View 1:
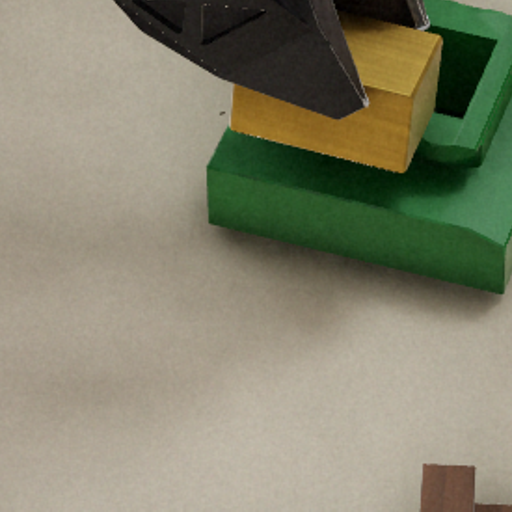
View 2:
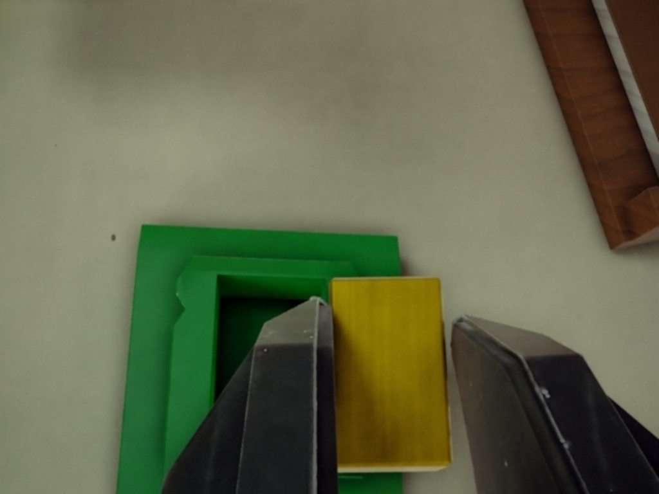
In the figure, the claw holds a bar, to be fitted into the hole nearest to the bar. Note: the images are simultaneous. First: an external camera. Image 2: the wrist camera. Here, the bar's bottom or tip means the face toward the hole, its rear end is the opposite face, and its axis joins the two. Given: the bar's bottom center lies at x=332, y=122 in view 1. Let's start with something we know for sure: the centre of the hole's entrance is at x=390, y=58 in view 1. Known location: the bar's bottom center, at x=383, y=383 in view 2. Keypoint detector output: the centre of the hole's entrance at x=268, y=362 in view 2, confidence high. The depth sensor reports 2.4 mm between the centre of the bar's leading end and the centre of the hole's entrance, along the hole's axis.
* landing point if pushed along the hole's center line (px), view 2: x=380, y=384
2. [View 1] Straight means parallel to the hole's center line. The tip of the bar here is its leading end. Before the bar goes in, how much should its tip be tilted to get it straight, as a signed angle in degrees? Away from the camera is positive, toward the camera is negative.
+6°
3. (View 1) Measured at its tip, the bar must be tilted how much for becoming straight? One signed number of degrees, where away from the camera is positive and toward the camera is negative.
+6°
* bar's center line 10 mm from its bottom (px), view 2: x=387, y=372
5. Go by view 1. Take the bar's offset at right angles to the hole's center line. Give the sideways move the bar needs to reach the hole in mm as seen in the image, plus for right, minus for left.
+8 mm
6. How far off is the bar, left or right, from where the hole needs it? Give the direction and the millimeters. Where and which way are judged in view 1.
8 mm left
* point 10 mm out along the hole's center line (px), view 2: x=270, y=353
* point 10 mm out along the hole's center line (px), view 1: x=391, y=7
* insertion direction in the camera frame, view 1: [-0.03, 0.72, 0.69]
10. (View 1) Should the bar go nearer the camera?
No
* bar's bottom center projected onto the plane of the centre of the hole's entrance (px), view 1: x=332, y=134
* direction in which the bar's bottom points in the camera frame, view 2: [0.01, 0.32, 0.95]
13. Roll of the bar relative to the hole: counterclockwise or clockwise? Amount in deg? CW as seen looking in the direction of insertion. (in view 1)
counterclockwise, 1°
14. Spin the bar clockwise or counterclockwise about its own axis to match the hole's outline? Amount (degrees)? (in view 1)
clockwise, 1°
